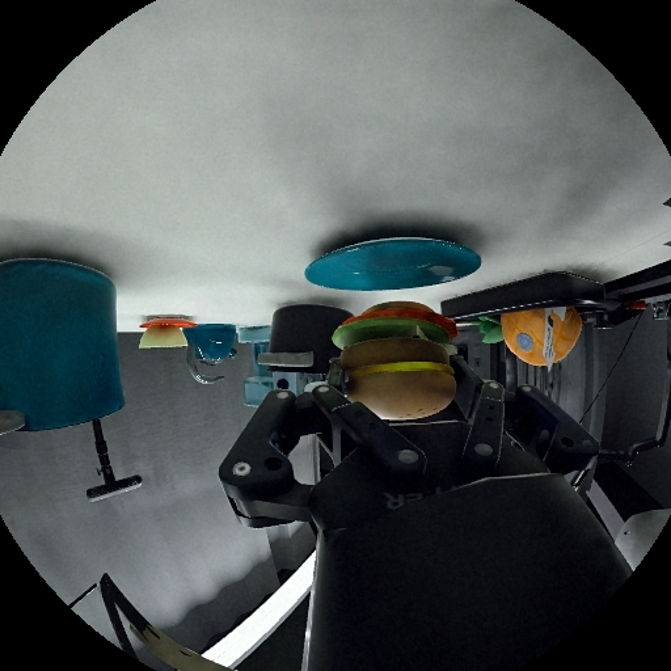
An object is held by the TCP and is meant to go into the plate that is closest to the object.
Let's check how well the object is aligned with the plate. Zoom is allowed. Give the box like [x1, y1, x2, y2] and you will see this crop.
[200, 150, 520, 470]
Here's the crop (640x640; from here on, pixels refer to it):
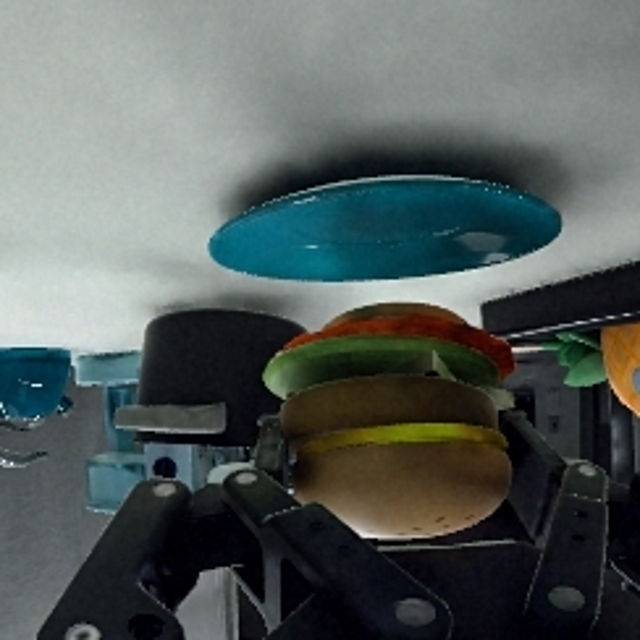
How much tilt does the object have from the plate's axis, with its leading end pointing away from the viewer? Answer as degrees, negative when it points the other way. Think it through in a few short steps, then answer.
If it were straight, the object would be seen about 85° from end-on
It's seen about 66° from end-on
Its tail end leans 85 - 66 = 19° toward the viewer, so its leading end points away from the viewer
=> 19
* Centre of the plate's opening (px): (385, 248)
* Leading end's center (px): (394, 332)
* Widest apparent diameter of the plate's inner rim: 335 px
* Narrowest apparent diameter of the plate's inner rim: 85 px
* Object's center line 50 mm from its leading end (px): (400, 483)
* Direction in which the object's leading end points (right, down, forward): [0.03, -0.94, 0.34]
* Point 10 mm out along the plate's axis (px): (388, 283)
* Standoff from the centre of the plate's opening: 21.7 mm
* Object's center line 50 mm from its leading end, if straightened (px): (401, 481)
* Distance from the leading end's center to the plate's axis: 29.5 mm
